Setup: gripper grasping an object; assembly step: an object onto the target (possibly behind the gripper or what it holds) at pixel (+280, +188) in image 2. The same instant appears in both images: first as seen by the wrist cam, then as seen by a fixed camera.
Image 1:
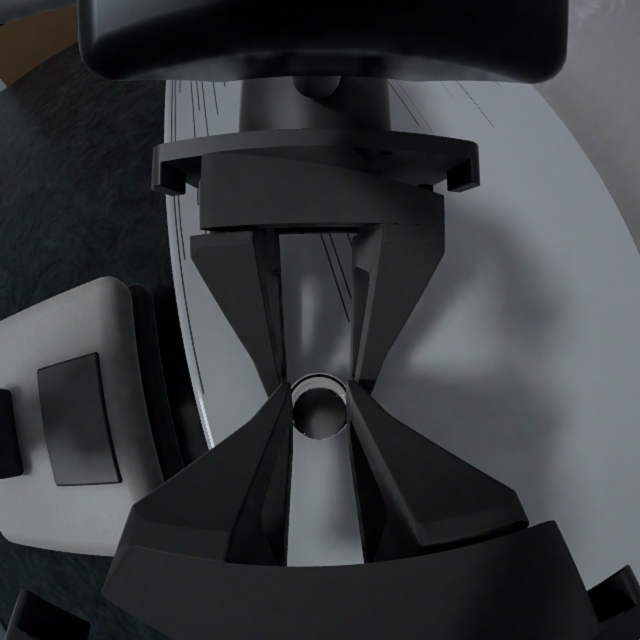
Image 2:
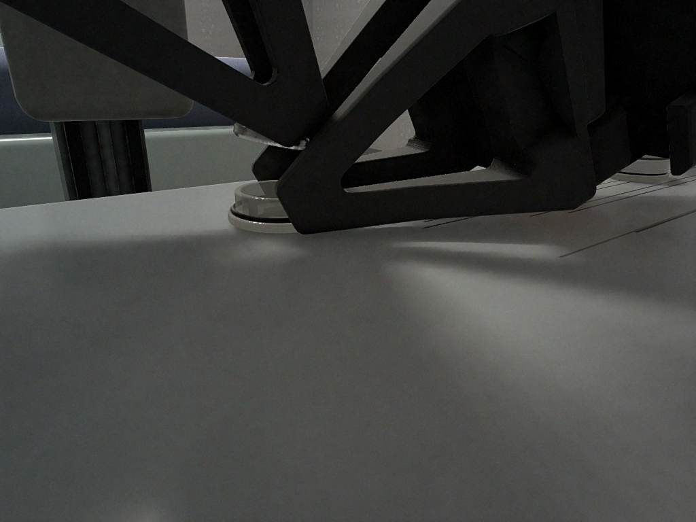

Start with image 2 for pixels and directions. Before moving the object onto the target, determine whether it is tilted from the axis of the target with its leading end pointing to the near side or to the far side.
Near side
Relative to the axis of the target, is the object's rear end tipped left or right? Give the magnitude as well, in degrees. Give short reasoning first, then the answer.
Leading end at x=270, y=142
10 mm back along its center line: x=277, y=103
If it were straight, that would be at x=269, y=102
The difference has a component of 7.7 px right
At about 3.88 px/mm, that's 7.7 / 3.88 = 2.0 mm
Its rear end leans asin(2.0 / 10) = 12° that way, so its leading end points left
Answer: 12° right
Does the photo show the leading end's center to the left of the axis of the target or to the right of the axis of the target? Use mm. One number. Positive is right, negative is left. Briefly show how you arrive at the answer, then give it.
Leading end at x=270, y=142, target at x=280, y=188
Gap along the axis ≈ 12.7 mm
Pushed straight on, it lands at x=272, y=188
Its miss has a component of 8.2 px left
Scale that way ≈ 3.63 px/mm
Offset = 8.2 / 3.63 = 2.3 mm
Answer: -2.3
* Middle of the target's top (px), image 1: x=319, y=406
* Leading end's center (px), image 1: x=319, y=414
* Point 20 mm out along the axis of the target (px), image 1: x=319, y=409
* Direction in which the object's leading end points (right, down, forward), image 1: [0.00, 0.43, 0.90]
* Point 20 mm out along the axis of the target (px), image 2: x=278, y=113
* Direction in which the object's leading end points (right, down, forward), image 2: [-0.21, 0.94, 0.28]
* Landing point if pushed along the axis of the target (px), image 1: x=319, y=412
